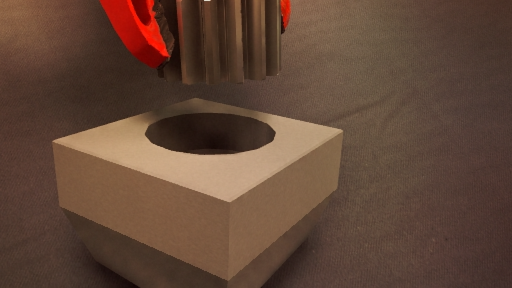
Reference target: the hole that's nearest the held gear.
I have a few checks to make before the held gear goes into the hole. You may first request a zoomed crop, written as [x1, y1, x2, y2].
[50, 0, 310, 260]
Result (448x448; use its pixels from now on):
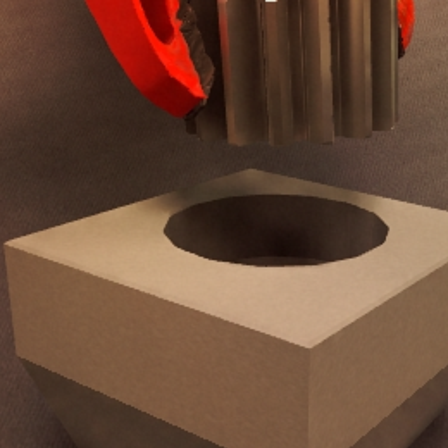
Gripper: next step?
Swing the held gear's tail end 4 degrees right, pivoting on its leading end. Move the held gear 2.9 mm left and 6.1 mm towards the camera. Then guide it straight in.
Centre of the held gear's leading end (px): (293, 125)
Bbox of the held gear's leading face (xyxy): [186, 107, 397, 147]
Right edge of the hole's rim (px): (388, 227)
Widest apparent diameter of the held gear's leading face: 211 px
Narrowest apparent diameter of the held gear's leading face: 39 px
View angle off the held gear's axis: 79 degrees
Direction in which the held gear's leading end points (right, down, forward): [0.03, 0.94, 0.33]
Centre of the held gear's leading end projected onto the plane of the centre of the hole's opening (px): (291, 216)
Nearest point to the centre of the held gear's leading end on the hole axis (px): (278, 131)
